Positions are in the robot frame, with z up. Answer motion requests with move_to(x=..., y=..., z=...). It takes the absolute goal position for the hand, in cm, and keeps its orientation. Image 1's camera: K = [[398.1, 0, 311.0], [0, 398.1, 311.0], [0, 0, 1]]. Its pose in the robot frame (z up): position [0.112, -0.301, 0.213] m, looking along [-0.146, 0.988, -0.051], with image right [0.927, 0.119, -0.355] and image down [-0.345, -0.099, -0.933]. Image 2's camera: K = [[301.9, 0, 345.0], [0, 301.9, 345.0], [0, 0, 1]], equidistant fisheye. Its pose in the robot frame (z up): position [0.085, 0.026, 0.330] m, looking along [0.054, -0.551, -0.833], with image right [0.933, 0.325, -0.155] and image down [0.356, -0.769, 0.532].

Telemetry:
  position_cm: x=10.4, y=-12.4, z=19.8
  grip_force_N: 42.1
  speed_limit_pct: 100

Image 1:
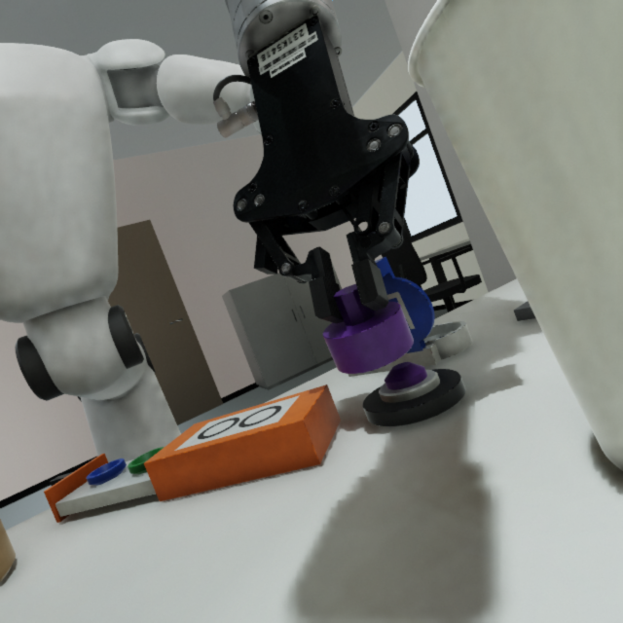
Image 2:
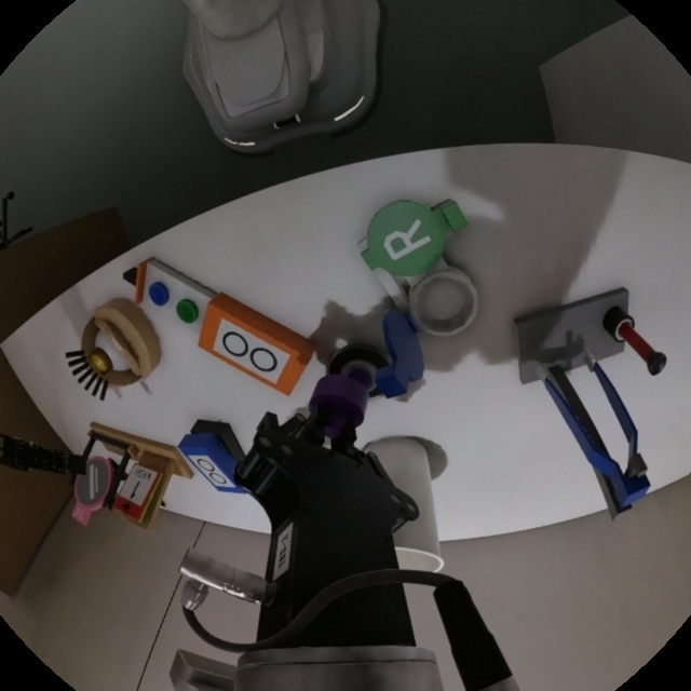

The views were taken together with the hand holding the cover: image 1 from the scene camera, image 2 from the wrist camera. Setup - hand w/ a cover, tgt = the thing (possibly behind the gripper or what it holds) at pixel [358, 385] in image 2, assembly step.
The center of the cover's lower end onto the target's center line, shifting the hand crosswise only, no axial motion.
move_to(x=11.4, y=-12.1, z=19.8)
